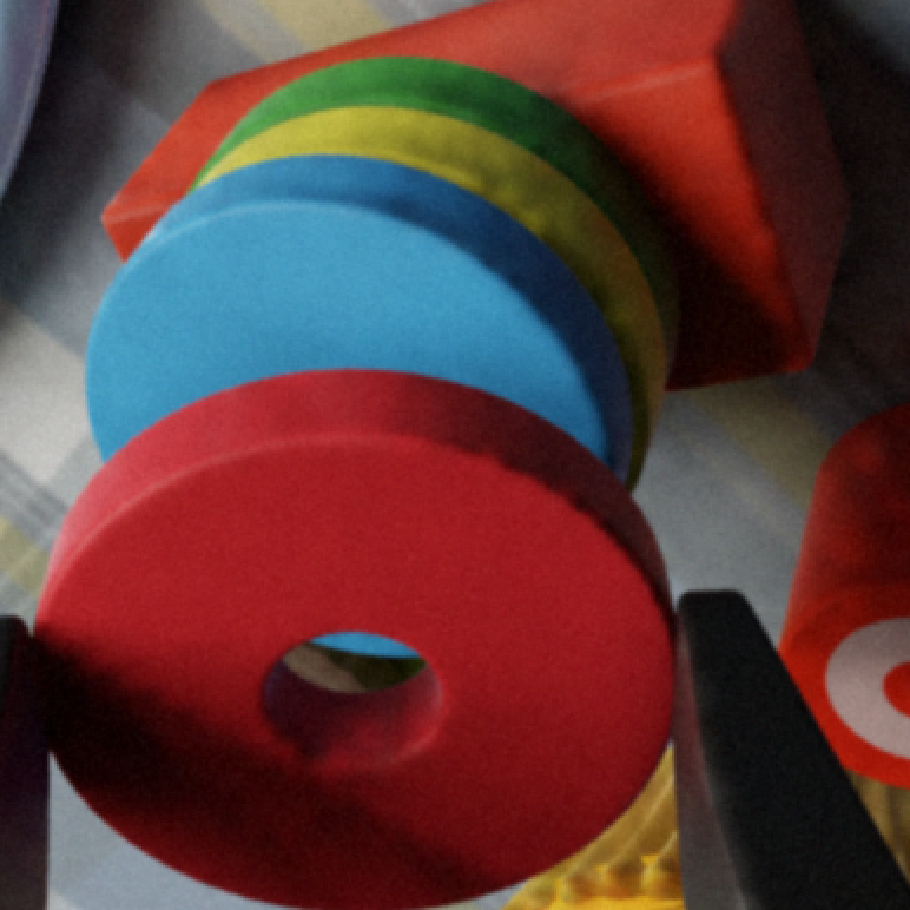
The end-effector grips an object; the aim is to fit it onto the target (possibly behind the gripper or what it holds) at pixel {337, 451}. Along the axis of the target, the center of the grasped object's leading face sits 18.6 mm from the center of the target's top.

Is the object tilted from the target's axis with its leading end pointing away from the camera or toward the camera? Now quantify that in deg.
Away, 8 degrees

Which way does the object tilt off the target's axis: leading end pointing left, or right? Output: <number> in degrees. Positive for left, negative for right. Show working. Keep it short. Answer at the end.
Leading end at [356, 626]
10 mm back along its center line: [353, 725]
If it were straight, that would be at [310, 723]
The difference has a component of 38.4 px right
At about 14.99 px/mm, that's 38.4 / 14.99 = 2.6 mm
Its back end leans asin(2.6 / 10) = 15° that way, so its leading end points left
=> 15

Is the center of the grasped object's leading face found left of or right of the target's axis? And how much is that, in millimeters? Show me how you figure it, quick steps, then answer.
Leading end at [356, 626], target at [337, 451]
Gap along the axis ≈ 18.6 mm
Pushed straight on, it lands at [429, 471]
Its miss has a component of 90.8 px right
Scale that way ≈ 12.76 px/mm
Offset = 90.8 / 12.76 = 7.1 mm
=> Right, 7.1 mm

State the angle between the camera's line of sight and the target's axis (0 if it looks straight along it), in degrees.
41 degrees

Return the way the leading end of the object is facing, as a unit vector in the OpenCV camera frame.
[0.04, -0.63, 0.78]
